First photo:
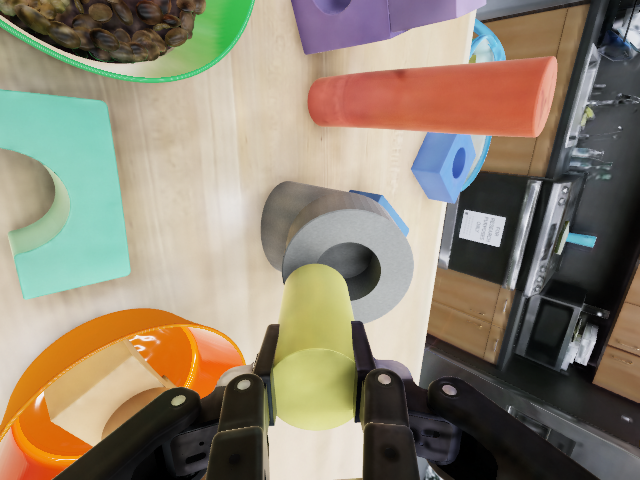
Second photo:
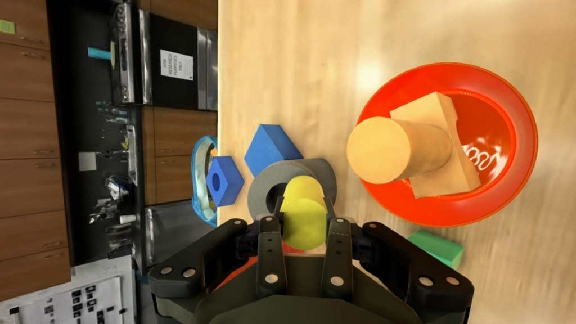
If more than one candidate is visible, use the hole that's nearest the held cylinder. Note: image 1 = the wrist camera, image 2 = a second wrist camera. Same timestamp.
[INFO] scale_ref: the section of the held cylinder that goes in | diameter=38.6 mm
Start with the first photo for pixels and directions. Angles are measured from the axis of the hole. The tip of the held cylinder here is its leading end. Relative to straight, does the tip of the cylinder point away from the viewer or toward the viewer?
away
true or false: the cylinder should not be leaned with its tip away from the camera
true
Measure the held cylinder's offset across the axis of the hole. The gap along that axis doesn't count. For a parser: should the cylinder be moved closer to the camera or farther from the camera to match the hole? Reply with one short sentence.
It should be moved closer to the camera.
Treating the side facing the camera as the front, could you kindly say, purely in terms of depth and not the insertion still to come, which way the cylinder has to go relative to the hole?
Toward the front
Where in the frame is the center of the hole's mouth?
(347, 272)
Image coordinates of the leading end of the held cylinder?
(315, 293)
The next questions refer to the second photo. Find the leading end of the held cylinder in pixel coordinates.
(304, 194)
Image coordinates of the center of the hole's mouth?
(284, 201)
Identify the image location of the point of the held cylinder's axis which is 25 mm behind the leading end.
(304, 201)
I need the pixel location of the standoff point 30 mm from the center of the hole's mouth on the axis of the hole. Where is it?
(282, 210)
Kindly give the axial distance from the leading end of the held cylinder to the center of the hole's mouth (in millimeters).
5.5
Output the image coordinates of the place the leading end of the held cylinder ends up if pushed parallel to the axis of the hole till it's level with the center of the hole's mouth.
(304, 192)
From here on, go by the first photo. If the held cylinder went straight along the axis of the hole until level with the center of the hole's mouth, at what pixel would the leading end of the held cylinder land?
(315, 288)
